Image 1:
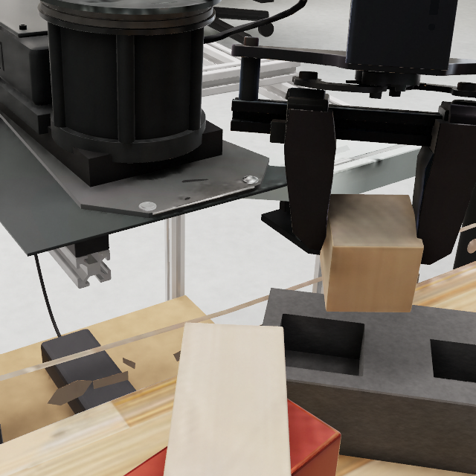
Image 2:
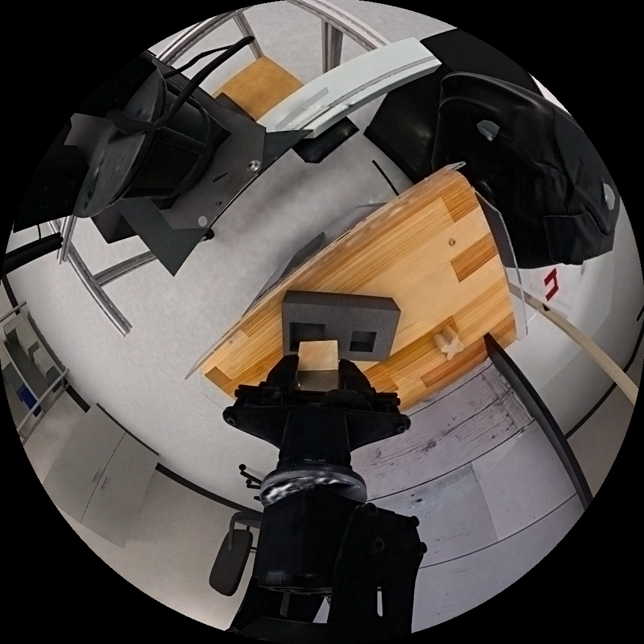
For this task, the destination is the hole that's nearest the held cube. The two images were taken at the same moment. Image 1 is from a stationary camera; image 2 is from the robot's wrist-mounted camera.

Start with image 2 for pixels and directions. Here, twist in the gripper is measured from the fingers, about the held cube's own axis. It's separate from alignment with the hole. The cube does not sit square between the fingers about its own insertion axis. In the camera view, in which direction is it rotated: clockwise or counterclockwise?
Counterclockwise

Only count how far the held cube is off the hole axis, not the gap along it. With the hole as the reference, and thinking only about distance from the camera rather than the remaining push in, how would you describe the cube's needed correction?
Further from the camera

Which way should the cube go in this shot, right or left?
It should go left.

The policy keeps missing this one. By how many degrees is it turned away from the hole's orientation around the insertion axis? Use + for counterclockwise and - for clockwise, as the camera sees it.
9°

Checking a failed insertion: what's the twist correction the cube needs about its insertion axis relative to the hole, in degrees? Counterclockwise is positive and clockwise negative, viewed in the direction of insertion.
-9°

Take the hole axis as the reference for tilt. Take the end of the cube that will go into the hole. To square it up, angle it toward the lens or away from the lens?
Away from the lens
